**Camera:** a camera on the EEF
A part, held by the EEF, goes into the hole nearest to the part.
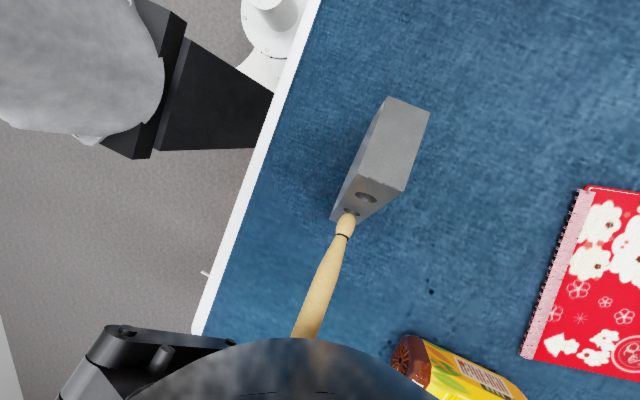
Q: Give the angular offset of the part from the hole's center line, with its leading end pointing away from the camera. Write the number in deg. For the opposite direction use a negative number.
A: 15

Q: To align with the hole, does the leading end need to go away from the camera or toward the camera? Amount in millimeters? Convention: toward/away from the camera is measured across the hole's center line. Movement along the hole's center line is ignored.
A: Unclear from this view: somewhere between 8 mm away and 22 mm away. I'd look again from closer, or from another side.
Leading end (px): x=350, y=214
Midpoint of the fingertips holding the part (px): x=287, y=378
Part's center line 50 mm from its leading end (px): x=328, y=270
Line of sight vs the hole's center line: 75 degrees
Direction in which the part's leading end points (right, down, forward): [0.37, -0.79, 0.49]
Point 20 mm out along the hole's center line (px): x=343, y=233
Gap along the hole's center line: 5 mm
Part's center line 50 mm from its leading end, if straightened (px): x=327, y=273
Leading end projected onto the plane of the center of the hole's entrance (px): x=352, y=209
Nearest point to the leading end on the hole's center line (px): x=349, y=217
